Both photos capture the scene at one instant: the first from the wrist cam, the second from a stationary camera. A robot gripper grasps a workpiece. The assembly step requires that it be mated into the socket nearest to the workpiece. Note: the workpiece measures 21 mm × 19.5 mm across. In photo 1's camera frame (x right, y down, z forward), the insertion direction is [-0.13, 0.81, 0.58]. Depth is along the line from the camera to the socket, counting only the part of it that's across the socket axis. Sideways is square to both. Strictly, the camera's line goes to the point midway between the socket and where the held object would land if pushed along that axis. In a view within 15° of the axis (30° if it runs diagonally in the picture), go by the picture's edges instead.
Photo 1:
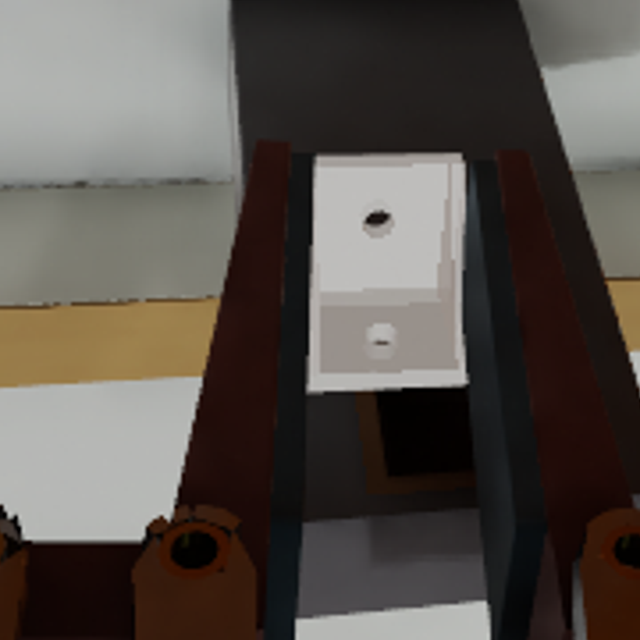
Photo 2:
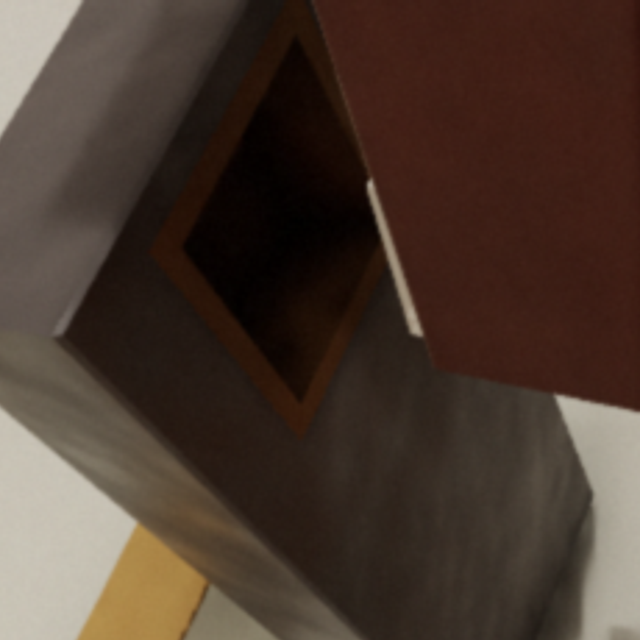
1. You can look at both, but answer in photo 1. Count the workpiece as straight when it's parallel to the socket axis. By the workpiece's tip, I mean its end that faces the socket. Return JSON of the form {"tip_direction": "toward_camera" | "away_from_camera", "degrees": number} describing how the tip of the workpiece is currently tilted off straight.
{"tip_direction": "toward_camera", "degrees": 11}
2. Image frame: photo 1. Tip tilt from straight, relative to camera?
11° toward the camera.
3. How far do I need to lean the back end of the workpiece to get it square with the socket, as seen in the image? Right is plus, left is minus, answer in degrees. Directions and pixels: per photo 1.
2°
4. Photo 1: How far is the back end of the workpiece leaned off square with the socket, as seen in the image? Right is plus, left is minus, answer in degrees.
-2°
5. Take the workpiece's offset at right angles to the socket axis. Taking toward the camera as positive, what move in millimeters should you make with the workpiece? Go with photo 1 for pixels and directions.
2.0 mm
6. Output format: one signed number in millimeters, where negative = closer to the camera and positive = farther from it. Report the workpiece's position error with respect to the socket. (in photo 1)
2.0
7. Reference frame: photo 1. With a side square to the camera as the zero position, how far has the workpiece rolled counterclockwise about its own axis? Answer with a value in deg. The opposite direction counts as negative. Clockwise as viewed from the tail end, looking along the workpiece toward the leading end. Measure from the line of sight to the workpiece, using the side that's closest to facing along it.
10
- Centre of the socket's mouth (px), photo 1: [463, 402]
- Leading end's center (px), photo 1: [378, 339]
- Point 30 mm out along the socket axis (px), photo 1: [490, 241]
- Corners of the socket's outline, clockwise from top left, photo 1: [368, 345], [531, 335], [563, 463], [387, 477]
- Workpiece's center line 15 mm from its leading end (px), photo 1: [386, 243]
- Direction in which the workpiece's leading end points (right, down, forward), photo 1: [-0.11, 0.90, 0.42]
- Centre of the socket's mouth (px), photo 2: [298, 232]
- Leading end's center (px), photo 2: [435, 179]
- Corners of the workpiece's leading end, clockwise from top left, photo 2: [463, 1], [489, 173], [411, 333], [366, 186]
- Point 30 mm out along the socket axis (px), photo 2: [606, 246]
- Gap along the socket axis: 7.7 mm
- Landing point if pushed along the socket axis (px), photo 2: [368, 178]
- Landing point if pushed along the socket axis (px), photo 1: [373, 377]
